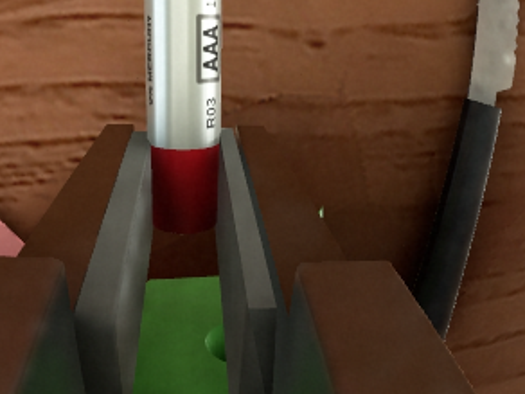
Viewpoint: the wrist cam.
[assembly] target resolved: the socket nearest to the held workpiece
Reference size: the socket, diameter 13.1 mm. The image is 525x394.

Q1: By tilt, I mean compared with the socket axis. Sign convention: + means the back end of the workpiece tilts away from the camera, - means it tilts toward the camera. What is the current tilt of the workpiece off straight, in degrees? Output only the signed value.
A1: -5
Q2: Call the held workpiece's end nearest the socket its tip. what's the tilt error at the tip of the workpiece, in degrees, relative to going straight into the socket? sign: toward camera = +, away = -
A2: -5°
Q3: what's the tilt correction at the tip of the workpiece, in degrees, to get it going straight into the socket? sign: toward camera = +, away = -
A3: +5°
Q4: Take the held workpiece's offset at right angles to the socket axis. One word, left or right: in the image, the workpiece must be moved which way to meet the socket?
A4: right
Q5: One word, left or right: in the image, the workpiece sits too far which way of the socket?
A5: left
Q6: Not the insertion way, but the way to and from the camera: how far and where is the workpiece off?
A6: 6.2 mm too far from the camera
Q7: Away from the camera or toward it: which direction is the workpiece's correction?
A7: Toward the camera.
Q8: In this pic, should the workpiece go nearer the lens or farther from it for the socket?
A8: Nearer
